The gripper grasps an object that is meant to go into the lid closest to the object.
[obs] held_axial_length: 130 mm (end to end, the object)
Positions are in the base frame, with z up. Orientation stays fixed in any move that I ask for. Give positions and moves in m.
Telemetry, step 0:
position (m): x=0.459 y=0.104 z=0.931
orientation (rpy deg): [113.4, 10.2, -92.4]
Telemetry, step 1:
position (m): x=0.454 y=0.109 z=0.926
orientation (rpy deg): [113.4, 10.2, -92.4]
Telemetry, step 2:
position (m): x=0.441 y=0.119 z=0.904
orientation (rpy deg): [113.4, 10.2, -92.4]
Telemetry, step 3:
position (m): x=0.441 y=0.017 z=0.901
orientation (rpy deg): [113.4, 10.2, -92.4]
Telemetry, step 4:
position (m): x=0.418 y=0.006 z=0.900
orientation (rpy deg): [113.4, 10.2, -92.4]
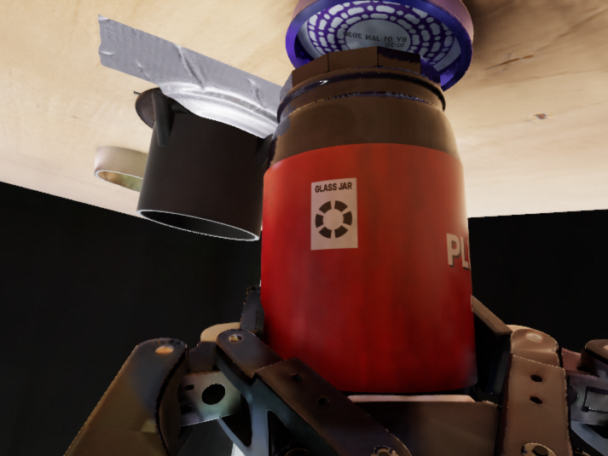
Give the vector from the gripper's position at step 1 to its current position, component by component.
x=-0.036 y=-0.103 z=-0.026

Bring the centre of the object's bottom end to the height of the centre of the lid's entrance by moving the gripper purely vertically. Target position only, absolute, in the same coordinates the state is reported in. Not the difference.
x=0.418 y=0.006 z=0.890

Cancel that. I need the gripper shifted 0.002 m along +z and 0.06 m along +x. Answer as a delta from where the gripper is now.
x=0.060 y=0.000 z=0.002

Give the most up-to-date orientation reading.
[113.4, 10.2, -92.4]
